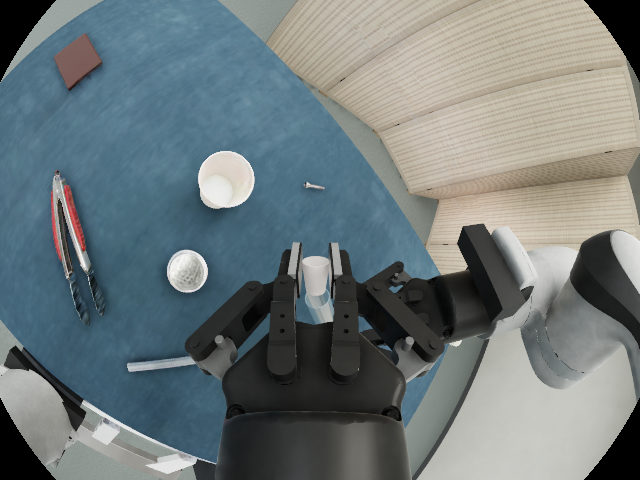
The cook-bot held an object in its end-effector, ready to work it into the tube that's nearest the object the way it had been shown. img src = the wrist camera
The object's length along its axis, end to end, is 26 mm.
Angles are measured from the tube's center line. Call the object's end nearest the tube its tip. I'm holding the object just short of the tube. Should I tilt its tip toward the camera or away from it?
Away from the camera.

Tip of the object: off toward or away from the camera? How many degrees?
Toward, 26°

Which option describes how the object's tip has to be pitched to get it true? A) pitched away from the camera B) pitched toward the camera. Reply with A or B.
A

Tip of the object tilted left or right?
Left
